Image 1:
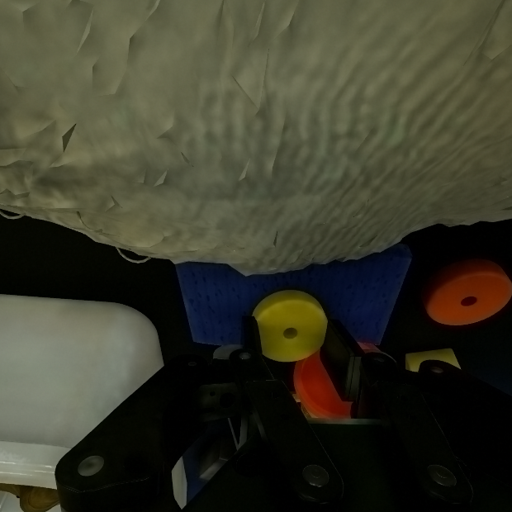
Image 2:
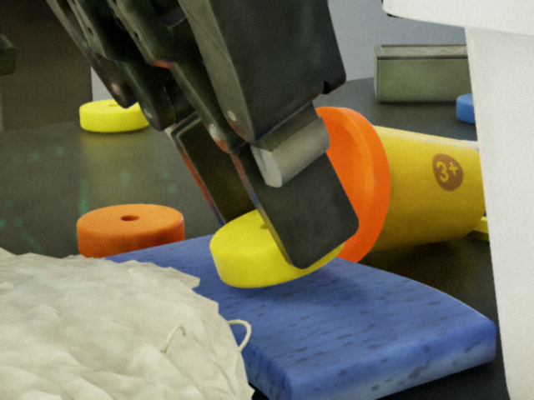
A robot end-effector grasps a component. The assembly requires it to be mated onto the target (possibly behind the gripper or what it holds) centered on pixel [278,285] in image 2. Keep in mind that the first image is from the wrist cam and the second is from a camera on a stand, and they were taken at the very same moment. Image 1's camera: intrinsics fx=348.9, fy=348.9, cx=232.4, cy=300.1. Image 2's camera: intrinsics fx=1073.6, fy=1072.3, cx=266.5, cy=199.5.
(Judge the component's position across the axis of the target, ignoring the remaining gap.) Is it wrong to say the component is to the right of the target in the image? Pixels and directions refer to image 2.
No
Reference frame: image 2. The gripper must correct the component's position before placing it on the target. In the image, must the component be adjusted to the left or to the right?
To the left
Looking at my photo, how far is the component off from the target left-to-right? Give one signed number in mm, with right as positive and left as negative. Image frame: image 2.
+1.3 mm
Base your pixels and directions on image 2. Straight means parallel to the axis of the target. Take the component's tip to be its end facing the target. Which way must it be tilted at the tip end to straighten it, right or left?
left
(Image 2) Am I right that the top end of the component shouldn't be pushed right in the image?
No
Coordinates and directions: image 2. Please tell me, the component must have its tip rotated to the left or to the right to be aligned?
To the left.
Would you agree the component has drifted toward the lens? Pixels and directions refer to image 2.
No
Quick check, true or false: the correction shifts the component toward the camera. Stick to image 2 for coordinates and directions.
True
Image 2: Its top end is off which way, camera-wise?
Toward the camera.
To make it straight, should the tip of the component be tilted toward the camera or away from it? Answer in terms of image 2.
The tip should be tilted 2° toward the camera.
